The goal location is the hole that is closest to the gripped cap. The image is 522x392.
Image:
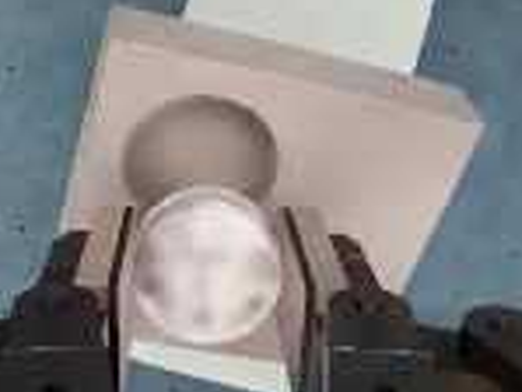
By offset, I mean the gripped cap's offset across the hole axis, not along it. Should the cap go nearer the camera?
Yes

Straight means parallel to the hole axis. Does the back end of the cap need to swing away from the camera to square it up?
Yes

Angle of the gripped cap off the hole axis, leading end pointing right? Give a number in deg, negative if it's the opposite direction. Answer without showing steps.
0.7

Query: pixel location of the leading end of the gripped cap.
(206, 257)

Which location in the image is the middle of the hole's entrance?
(200, 165)

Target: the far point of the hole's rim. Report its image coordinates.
(206, 228)

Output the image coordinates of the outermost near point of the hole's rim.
(192, 95)

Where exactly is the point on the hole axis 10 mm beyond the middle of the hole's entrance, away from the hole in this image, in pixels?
(203, 195)

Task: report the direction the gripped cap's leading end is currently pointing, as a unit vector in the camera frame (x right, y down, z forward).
[0.03, -0.25, 0.97]

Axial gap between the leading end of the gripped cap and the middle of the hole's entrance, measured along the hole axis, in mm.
10.1 mm

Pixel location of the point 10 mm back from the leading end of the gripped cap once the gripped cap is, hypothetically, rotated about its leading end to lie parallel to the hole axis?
(209, 291)

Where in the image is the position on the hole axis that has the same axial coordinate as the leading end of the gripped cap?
(203, 195)
